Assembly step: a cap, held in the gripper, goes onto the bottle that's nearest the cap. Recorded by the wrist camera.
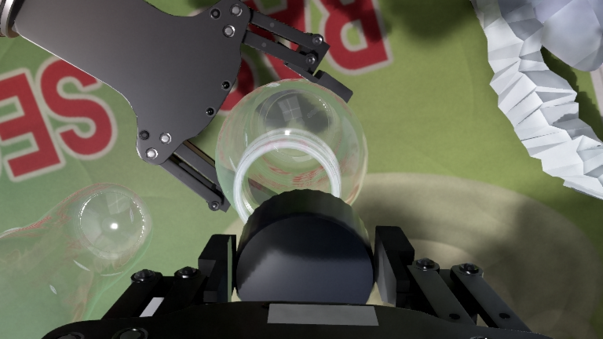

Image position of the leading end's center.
[304, 249]

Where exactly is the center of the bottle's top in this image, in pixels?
[286, 193]

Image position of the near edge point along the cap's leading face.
[306, 188]

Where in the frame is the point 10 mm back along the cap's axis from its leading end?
[304, 265]

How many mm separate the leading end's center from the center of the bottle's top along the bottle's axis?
Hard to tell when looking along the axis: about 0 to 17 mm. A side view would help.

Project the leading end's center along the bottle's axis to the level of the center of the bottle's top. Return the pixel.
[304, 245]

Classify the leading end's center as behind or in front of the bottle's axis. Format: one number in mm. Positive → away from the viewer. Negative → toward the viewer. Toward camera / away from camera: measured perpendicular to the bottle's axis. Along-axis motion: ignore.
+17

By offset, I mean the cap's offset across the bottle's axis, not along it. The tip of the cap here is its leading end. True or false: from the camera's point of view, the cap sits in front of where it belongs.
False

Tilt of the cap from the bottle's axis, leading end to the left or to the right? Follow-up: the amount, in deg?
0°

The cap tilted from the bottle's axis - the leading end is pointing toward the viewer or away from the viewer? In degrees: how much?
8° toward
